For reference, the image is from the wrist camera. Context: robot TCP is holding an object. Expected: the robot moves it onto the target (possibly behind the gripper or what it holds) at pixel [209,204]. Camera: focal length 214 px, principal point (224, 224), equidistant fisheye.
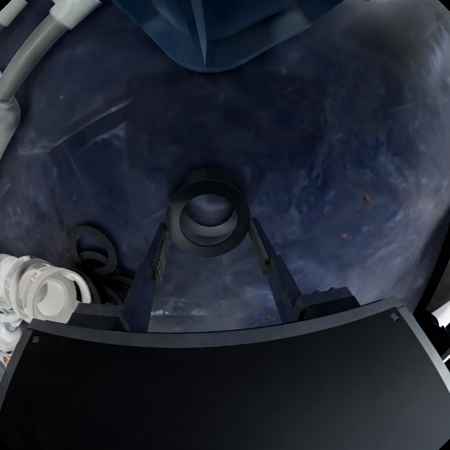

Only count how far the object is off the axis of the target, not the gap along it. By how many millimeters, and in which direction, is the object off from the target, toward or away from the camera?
2 mm away from the camera
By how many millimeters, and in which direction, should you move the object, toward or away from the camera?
2 mm toward the camera
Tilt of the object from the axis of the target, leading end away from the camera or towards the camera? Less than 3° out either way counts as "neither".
neither
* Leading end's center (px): (208, 220)
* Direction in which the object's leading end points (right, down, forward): [-0.13, -0.45, 0.88]
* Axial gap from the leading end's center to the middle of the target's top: 28 mm
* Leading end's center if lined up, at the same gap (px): (208, 218)
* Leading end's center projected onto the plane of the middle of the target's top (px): (209, 206)
